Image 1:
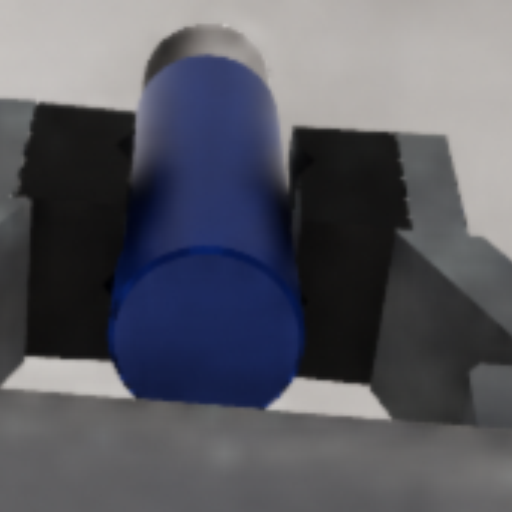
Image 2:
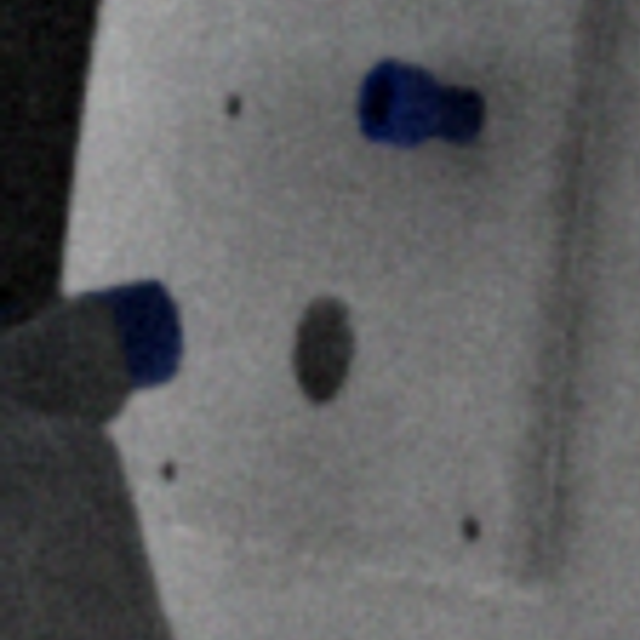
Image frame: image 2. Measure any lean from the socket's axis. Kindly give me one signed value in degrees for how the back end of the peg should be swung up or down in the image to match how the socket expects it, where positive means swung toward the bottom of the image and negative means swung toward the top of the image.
-14°
